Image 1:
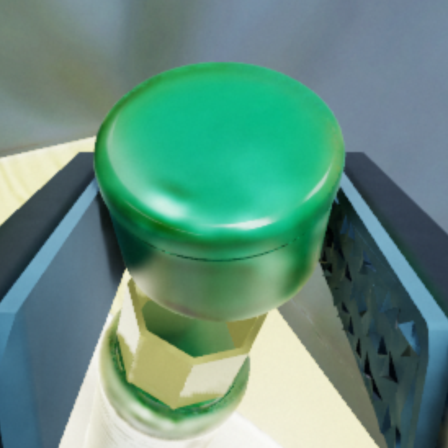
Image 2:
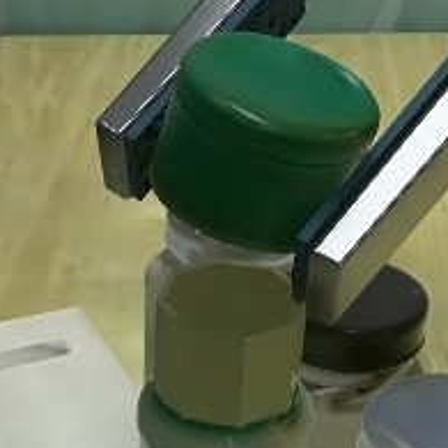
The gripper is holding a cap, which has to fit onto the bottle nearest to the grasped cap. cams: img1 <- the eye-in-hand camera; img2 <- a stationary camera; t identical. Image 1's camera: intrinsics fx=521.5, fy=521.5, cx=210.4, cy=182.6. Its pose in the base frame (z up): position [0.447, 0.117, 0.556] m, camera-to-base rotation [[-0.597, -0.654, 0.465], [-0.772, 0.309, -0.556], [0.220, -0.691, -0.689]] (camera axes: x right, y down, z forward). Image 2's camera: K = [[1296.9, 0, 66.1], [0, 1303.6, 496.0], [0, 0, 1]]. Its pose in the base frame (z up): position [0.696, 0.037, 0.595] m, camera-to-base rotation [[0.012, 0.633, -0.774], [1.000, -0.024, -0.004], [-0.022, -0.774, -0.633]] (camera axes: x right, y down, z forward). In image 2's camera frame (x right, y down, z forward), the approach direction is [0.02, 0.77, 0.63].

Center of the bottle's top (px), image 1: (199, 296)
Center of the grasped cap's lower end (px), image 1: (220, 230)
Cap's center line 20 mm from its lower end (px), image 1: (218, 148)
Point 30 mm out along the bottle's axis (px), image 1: (238, 194)
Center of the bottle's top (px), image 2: (232, 296)
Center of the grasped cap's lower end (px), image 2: (240, 198)
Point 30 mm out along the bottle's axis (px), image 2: (242, 145)
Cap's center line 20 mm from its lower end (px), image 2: (277, 96)
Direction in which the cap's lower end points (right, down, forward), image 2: [-0.22, 0.70, 0.68]
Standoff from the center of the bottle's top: 20.3 mm
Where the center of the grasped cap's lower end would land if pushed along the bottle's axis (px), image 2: (233, 297)
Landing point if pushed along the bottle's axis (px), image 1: (196, 294)
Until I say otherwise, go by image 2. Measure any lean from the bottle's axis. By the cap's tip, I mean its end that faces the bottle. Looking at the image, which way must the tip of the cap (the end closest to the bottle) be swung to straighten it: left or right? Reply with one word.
right
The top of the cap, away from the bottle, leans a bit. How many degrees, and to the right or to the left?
15° to the right
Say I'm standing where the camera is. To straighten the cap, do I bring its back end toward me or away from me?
Away
